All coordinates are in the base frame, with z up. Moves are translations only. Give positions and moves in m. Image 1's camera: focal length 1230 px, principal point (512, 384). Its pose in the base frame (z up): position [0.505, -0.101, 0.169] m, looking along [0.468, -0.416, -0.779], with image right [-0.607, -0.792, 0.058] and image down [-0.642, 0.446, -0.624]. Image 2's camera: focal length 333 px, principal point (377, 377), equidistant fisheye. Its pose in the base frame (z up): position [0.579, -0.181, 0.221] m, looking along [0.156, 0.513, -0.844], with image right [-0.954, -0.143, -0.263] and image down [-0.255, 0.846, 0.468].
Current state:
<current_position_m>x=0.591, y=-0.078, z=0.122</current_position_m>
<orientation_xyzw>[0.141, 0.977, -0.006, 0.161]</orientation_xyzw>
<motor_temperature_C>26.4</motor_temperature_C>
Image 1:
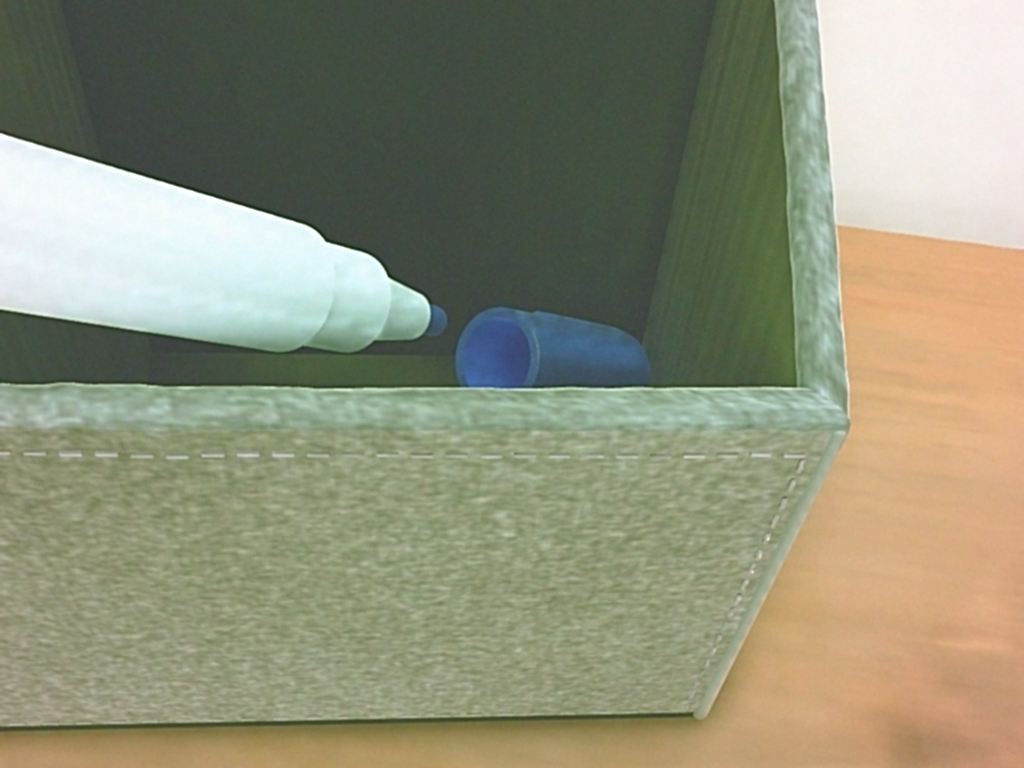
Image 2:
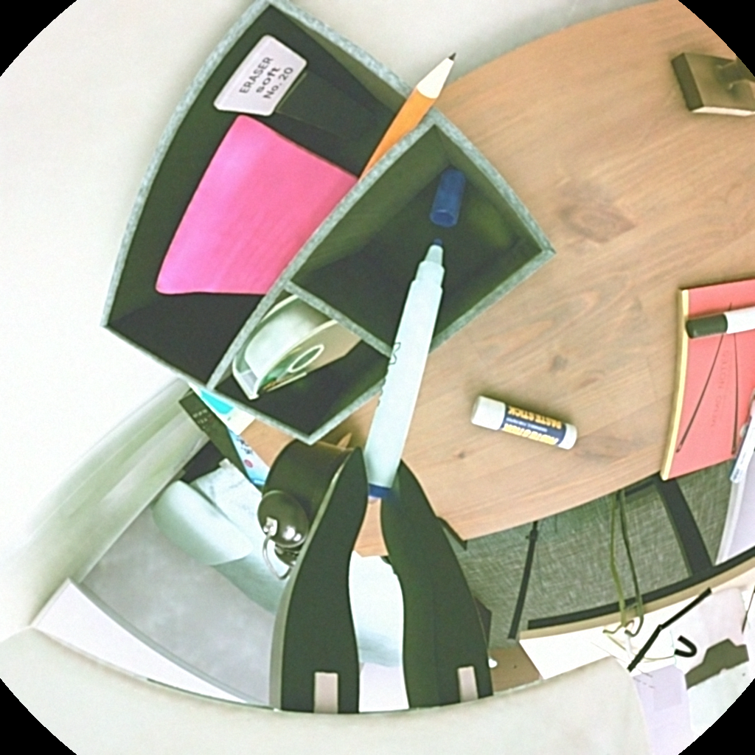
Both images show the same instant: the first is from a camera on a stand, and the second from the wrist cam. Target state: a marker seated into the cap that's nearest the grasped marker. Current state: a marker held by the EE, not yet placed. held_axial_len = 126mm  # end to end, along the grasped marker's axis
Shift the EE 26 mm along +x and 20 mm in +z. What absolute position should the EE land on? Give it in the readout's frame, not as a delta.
x=0.617, y=-0.078, z=0.142

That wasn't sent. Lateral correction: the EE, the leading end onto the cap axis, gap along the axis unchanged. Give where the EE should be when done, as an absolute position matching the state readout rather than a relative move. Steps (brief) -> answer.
Now at x=0.591, y=-0.078, z=0.122
Move by x=0.001, y=0.003, z=-0.004
x: 0.591 + 0.001 = 0.592
y: -0.078 + 0.003 = -0.075
z: 0.122 - 0.004 = 0.118
=> x=0.592, y=-0.075, z=0.118
